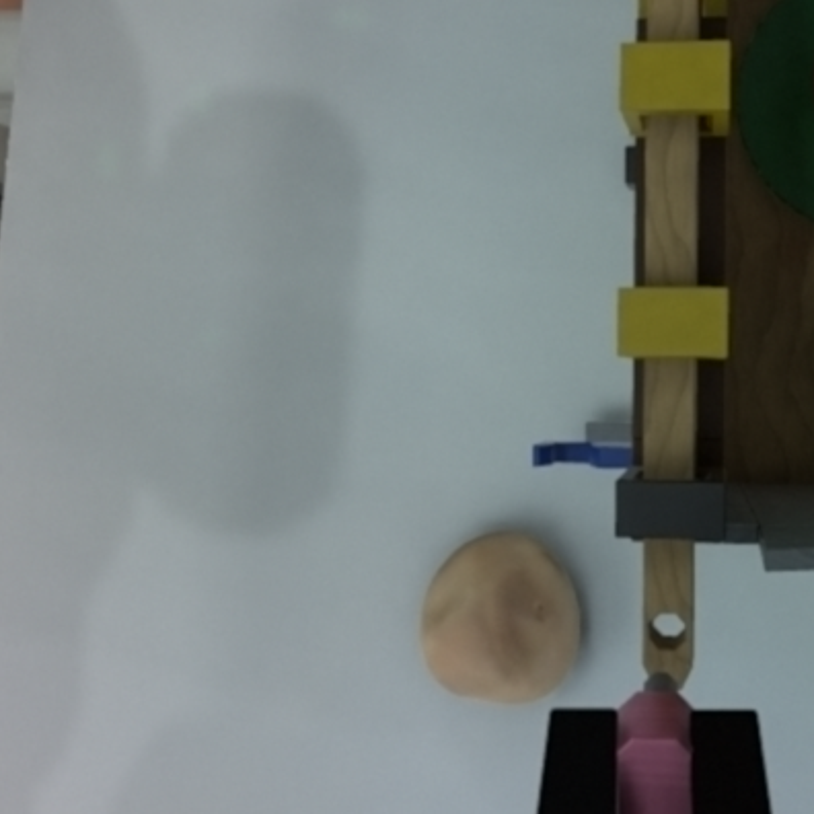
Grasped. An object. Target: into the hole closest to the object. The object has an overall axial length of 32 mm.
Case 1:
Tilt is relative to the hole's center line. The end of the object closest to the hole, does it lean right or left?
It leans left.
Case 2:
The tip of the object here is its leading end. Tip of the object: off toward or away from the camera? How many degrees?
Toward, 5°
